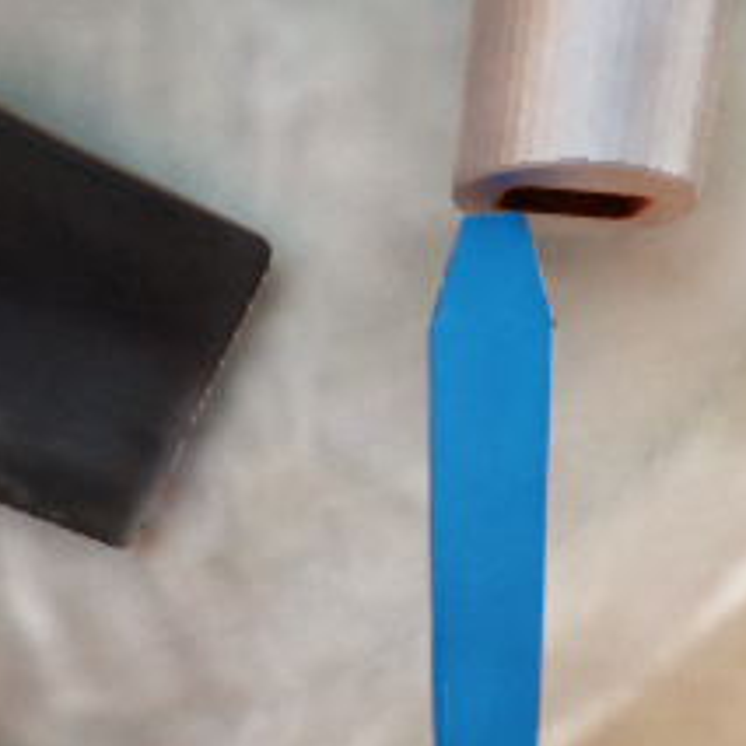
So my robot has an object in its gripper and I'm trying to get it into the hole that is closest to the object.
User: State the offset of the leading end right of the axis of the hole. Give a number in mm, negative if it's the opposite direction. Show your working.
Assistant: Leading end at [490, 220], hole at [571, 203]
Gap along the axis ≈ 2.1 mm
Pushed straight in, it lands at [492, 202]
Its miss has a component of 79.0 px left
Scale that way ≈ 8.08 px/mm
Offset = 79.0 / 8.08 = 9.8 mm
=> -9.8
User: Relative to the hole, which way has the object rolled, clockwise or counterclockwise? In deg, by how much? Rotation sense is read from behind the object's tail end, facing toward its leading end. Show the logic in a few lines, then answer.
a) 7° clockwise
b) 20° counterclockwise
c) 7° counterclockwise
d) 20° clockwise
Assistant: Across its leading end, its midline runs from [455, 223] to [526, 218]
Matched to the hole, that would run from [455, 221] to [525, 219]
So it's rolled about 7° counterclockwise
=> c
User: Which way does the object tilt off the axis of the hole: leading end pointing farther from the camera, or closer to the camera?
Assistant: Farther
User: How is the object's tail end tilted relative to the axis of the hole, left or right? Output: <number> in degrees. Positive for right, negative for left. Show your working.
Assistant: Leading end at [490, 220]
50 mm back along its center line: [486, 623]
If it were straight, that would be at [444, 621]
The difference has a component of 42.2 px right
At about 7.36 px/mm, that's 42.2 / 7.36 = 5.7 mm
Its tail end leans asin(5.7 / 50) = 7° that way, so its leading end points left
=> +7
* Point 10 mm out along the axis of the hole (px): [560, 291]
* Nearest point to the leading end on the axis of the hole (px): [569, 222]
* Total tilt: 7°
